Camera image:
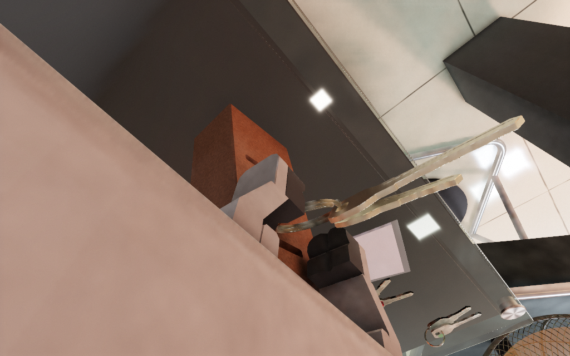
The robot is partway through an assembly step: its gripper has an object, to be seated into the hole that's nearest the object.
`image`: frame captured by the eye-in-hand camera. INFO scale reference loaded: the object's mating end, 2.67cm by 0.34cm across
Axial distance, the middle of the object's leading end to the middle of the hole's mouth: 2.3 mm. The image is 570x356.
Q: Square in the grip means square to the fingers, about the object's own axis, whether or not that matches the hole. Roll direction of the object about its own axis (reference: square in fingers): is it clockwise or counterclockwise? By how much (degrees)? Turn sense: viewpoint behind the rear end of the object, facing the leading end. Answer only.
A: Counterclockwise, 34 degrees

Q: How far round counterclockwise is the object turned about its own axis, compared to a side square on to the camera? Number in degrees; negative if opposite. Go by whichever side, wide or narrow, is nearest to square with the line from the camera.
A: -16

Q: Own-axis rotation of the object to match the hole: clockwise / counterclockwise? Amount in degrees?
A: Clockwise, 21 degrees

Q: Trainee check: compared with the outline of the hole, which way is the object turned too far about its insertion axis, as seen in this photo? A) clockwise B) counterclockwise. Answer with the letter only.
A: B

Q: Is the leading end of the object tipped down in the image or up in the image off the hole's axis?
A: Up

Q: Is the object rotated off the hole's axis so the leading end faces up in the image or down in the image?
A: Up

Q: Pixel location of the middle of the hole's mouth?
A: [280, 243]

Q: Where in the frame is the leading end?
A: [277, 229]

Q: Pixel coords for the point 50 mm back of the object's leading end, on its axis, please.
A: [404, 172]

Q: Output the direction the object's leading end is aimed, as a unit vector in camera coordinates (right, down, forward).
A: [-0.82, 0.43, 0.39]

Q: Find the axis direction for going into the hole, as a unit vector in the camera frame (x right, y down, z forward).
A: [-0.73, 0.57, 0.36]

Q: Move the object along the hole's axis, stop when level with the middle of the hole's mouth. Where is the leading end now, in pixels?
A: [273, 232]

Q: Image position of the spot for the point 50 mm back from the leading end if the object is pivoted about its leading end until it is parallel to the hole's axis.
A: [390, 150]
